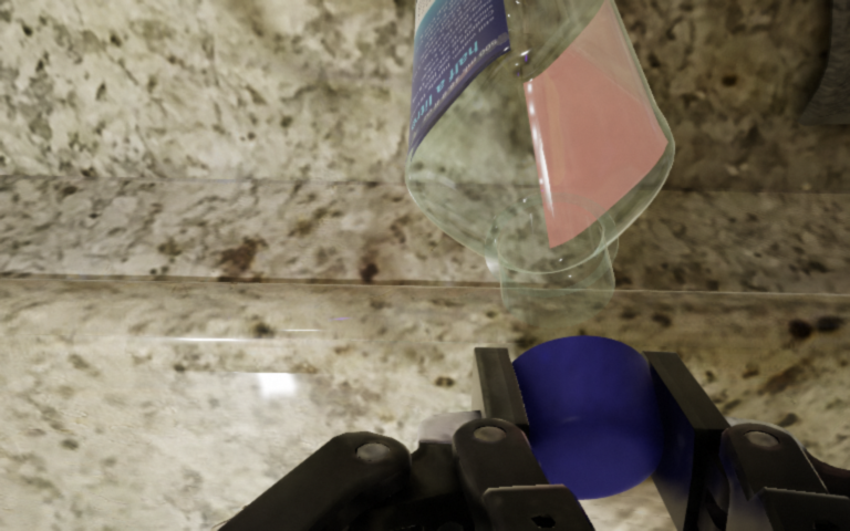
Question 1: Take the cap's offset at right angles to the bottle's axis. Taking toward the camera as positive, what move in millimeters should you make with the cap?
8 mm
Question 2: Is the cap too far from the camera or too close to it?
Too far from the camera, by 8 mm.
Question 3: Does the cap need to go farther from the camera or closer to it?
Closer to the camera, by 8 mm.
